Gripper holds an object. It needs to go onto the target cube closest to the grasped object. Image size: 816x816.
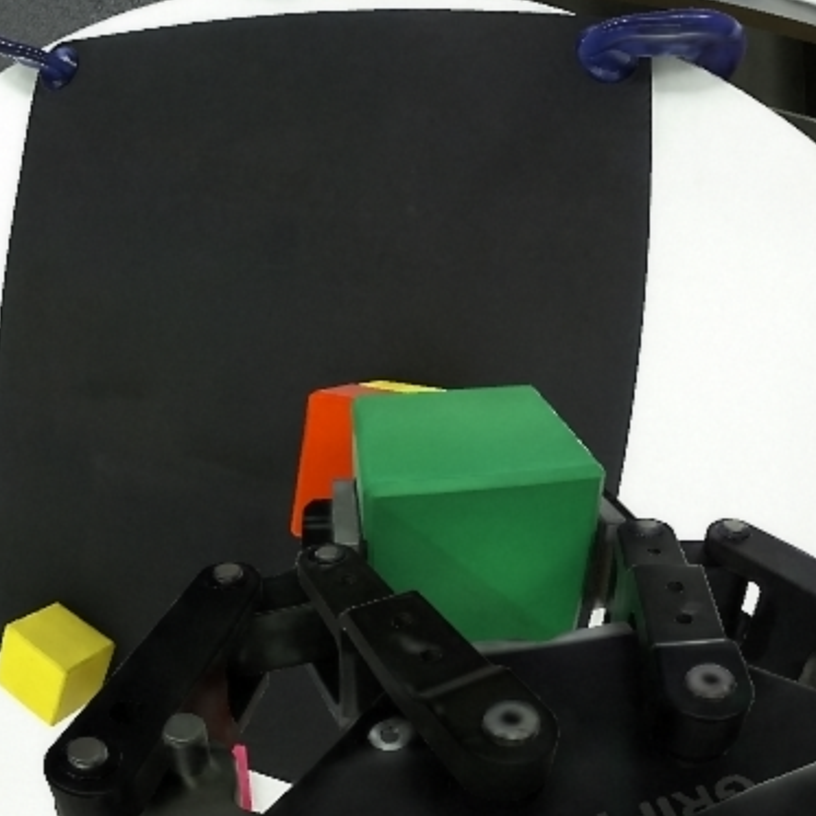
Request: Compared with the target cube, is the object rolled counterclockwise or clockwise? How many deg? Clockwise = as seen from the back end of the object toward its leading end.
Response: 8° counterclockwise

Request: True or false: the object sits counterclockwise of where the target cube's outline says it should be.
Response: True.

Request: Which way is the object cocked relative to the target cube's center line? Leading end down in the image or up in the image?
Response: Up

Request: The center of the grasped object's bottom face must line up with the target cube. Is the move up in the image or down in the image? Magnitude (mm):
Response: 7.4 mm down

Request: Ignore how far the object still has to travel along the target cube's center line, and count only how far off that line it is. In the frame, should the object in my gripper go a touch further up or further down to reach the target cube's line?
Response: down

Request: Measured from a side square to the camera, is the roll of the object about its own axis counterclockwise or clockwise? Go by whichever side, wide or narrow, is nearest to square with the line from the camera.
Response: Clockwise

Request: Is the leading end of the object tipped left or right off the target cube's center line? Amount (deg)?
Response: 18° left

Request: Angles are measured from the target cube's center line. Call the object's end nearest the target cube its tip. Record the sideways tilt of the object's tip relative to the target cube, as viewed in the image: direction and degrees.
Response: Left, 18°
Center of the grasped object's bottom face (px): [443, 471]
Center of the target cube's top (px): [371, 480]
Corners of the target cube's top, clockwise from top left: [309, 392], [459, 417], [433, 566], [289, 535]
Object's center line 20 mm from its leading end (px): [457, 509]
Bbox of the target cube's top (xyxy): [289, 392, 459, 566]
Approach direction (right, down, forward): [0.34, 0.04, 0.94]
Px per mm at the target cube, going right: 3.1
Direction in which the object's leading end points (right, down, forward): [0.02, -0.27, 0.96]
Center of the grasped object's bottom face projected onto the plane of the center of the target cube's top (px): [451, 459]
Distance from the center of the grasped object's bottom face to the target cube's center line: 26.2 mm
